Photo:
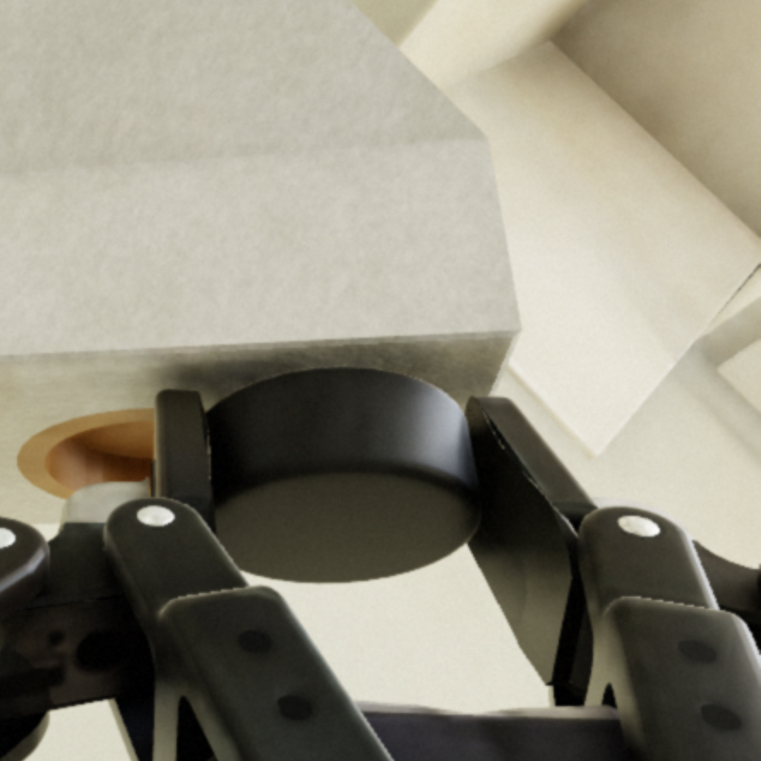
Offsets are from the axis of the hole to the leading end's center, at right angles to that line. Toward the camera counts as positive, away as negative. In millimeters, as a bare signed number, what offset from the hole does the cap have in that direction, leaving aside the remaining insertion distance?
25.3
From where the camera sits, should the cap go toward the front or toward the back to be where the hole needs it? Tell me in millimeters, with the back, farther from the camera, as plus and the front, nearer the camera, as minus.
+25.3 mm
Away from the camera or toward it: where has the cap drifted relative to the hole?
Toward it
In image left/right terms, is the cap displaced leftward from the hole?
No
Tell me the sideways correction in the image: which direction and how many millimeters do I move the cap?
Left, 28.4 mm
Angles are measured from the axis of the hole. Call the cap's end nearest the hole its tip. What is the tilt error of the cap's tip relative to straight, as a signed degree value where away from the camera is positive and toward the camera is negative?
+7°
